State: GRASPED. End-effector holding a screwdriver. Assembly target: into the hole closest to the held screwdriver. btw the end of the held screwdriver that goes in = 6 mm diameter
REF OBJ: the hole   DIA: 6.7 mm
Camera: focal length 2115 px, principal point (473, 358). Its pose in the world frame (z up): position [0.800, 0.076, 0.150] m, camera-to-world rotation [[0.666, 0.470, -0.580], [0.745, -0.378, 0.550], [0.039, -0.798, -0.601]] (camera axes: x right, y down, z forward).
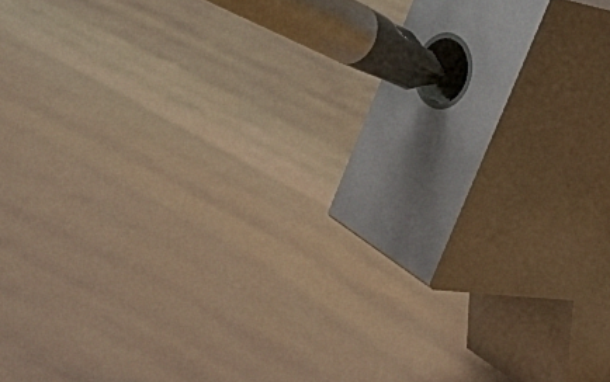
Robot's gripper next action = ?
Swing the screwdriver's rear end 9° down in the image and 3° farther from the camera, pivoting on its leading end. Then push it straight in.
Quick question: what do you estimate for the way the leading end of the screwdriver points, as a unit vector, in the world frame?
[0.00, 0.80, -0.60]
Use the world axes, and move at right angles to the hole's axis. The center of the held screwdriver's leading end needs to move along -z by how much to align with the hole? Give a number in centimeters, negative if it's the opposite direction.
-0.1
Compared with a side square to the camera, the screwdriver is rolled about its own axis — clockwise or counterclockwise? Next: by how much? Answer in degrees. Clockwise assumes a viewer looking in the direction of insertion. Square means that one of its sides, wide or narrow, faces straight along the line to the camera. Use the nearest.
clockwise, 14°
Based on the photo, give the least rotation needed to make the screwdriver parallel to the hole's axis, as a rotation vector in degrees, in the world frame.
[10, 0, 0]
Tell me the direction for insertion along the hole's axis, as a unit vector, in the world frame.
[0.00, 0.89, -0.45]
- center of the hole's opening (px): (442, 71)
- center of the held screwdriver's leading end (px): (437, 75)
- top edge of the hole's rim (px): (449, 37)
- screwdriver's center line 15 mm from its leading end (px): (345, 31)
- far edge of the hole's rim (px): (418, 66)
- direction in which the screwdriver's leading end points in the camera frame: [0.57, 0.17, 0.80]
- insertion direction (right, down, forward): [0.65, 0.02, 0.76]
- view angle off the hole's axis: 42°
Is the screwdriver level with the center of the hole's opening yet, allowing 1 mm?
yes
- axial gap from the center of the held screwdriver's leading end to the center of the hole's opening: 0.0 cm
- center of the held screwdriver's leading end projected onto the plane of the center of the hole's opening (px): (439, 75)
